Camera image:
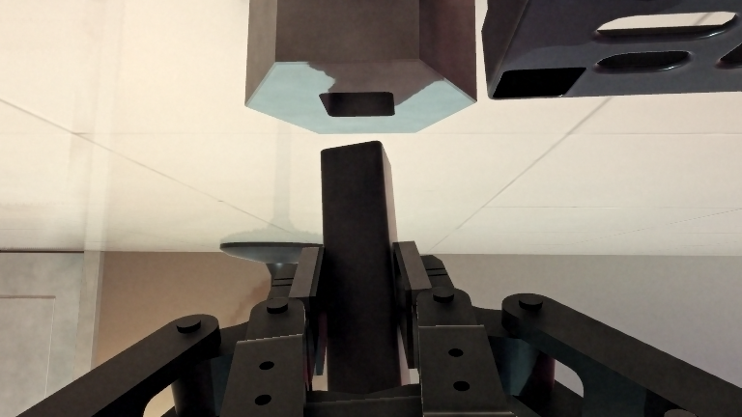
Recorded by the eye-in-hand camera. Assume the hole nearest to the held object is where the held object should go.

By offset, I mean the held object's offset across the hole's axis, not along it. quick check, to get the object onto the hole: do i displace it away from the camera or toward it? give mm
away from the camera, 4.6 mm
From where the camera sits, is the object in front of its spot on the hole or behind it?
in front
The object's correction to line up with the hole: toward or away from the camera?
Away
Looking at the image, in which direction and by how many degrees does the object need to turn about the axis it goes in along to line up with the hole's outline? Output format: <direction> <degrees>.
clockwise 7.7
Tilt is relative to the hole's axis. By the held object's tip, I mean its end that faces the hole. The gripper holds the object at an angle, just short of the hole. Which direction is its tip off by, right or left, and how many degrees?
Left, 3.8 degrees
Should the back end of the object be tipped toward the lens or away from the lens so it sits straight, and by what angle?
Away from the lens, 14.9°
